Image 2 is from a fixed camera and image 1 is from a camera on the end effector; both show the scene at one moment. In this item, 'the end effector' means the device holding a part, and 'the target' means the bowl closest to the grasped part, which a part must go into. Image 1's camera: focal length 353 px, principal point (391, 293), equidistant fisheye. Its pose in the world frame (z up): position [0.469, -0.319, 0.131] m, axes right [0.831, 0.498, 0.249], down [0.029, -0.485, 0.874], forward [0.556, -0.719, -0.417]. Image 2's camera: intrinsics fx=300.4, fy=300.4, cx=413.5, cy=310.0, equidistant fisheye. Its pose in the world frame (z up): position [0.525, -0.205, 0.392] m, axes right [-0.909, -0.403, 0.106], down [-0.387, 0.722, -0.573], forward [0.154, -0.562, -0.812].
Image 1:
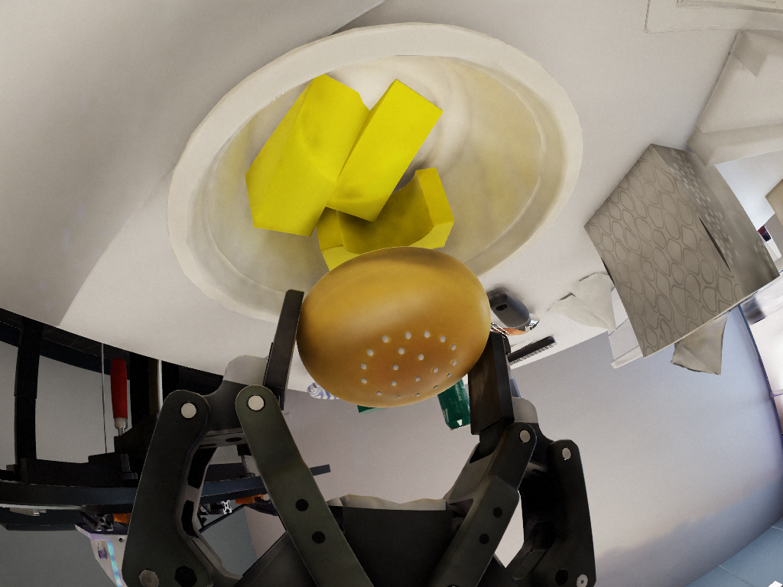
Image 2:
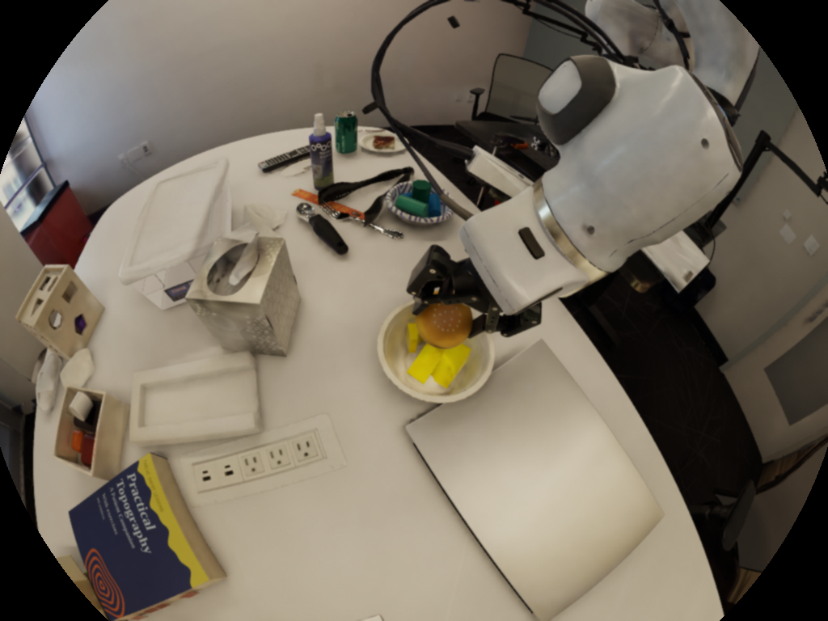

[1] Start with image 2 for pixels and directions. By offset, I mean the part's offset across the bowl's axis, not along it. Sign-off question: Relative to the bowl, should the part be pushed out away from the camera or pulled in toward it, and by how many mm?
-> In toward the camera, 21 mm
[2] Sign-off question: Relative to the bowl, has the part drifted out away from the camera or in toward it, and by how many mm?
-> Out away from the camera, 21 mm
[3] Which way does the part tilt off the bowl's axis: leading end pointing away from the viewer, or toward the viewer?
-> Away
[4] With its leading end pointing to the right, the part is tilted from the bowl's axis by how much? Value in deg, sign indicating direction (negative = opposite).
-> -15
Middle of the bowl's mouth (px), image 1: (393, 236)
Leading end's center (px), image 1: (394, 328)
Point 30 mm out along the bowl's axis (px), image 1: (416, 310)
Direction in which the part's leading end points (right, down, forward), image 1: [-0.16, -0.60, 0.78]
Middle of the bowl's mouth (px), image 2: (437, 344)
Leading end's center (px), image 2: (443, 319)
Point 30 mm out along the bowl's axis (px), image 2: (441, 332)
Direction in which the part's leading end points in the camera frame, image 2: [-0.21, 0.15, 0.97]
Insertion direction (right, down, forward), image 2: [-0.11, 0.57, 0.81]
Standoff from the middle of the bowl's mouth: 27 mm
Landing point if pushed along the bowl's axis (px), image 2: (439, 330)
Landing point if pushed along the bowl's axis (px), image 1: (377, 267)
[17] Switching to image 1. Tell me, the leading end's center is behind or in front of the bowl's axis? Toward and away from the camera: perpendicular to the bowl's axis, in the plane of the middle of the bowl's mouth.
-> Behind
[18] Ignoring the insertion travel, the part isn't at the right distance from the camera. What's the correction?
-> Bring it closer to the camera.
